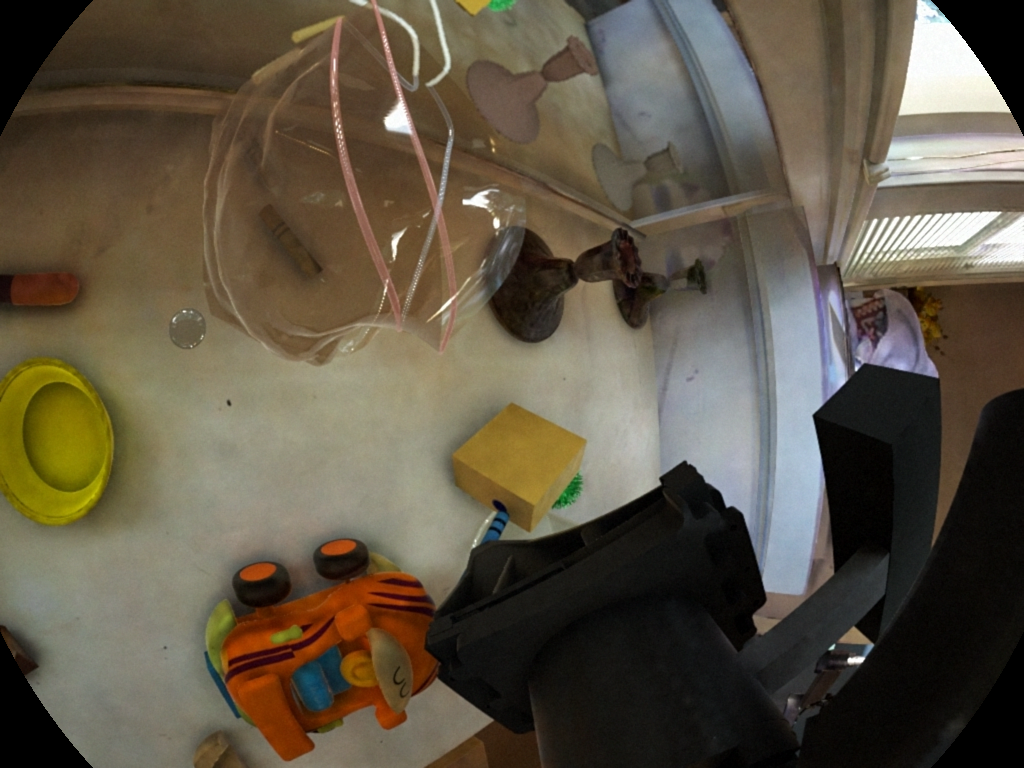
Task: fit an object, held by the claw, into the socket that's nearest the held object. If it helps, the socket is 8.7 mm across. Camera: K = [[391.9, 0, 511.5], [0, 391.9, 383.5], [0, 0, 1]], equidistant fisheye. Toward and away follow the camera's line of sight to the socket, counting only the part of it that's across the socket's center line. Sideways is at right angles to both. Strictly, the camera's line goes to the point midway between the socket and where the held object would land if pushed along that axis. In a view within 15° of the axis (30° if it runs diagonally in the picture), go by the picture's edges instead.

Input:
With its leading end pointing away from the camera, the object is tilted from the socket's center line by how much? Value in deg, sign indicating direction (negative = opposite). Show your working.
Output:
Leading end at (503, 514)
10 mm back along its center line: (497, 526)
If it were straight, that would be at (493, 526)
The difference has a component of 1.7 px toward the camera
At about 0.73 px/mm, that's 1.7 / 0.73 = 2.3 mm
Its back end leans asin(2.3 / 10) = 13° that way, so its leading end points away from the camera
=> 13
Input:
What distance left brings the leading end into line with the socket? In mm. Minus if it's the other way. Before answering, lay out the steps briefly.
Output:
Leading end at (503, 514), socket at (499, 506)
Gap along the axis ≈ 3.1 mm
Pushed straight in, it lands at (507, 510)
Its miss has a component of 8.6 px right
Scale that way ≈ 1.71 px/mm
Offset = 8.6 / 1.71 = 5.0 mm
=> 5.0
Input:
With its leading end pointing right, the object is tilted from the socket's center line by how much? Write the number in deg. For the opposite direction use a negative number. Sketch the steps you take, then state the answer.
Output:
Leading end at (503, 514)
10 mm back along its center line: (497, 526)
If it were straight, that would be at (493, 526)
The difference has a component of 3.3 px right
At about 1.77 px/mm, that's 3.3 / 1.77 = 1.9 mm
Its back end leans asin(1.9 / 10) = 11° that way, so its leading end points left
=> -11
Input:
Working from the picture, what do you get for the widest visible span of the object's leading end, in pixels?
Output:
13 px
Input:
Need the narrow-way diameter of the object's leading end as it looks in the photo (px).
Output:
8 px
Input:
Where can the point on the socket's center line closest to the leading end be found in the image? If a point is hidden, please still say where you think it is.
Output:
(496, 509)
